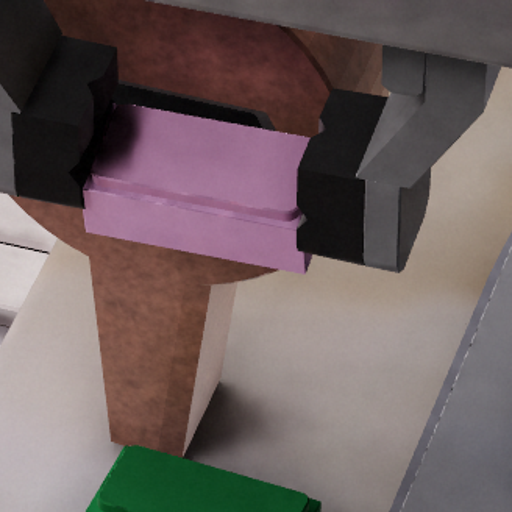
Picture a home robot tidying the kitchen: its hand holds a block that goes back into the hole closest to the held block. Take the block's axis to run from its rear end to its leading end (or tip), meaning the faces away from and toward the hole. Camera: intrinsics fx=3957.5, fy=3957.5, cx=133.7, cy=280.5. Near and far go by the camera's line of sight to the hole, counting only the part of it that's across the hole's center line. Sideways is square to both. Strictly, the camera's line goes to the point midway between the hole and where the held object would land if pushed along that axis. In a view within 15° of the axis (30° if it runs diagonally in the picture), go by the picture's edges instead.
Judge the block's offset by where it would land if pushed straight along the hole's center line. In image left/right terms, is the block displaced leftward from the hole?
No
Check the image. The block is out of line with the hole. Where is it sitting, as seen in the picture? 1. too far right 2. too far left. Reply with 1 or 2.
1
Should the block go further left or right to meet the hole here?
left
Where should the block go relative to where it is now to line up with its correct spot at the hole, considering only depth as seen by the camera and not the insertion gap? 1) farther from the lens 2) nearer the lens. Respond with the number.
1
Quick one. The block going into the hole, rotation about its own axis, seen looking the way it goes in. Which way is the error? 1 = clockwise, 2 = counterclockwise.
2
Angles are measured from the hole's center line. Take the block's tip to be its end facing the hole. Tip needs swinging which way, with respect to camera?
Away from the camera.
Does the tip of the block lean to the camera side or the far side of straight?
It leans to the camera side, by 11°.
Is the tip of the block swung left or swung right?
It's swung left.
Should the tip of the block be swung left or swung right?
It should be swung right.
